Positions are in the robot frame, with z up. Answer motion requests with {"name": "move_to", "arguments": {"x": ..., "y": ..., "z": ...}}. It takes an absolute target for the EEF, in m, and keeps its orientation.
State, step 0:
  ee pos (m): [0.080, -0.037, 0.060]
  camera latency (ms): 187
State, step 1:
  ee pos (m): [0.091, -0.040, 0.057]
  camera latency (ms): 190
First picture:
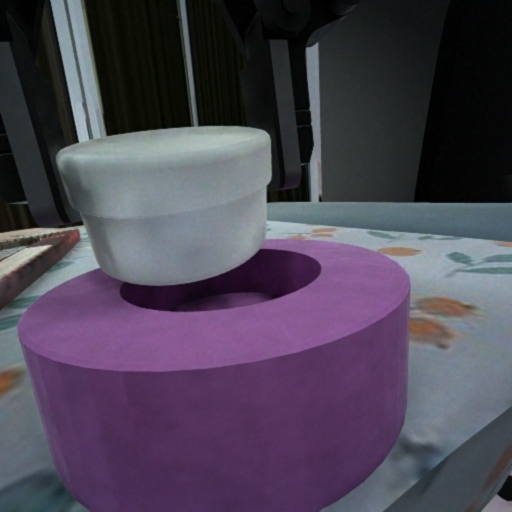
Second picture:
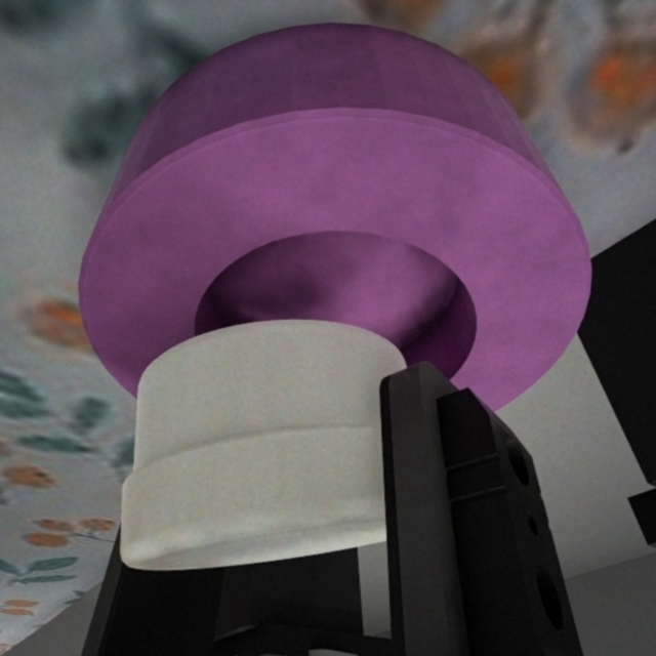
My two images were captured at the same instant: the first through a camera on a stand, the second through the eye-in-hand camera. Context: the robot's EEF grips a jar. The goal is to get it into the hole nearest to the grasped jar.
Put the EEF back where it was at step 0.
{"name": "move_to", "arguments": {"x": 0.080, "y": -0.037, "z": 0.060}}
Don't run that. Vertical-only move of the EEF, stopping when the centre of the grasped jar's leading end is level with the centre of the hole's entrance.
{"name": "move_to", "arguments": {"x": 0.091, "y": -0.040, "z": 0.048}}
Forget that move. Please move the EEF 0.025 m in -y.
{"name": "move_to", "arguments": {"x": 0.091, "y": -0.065, "z": 0.057}}
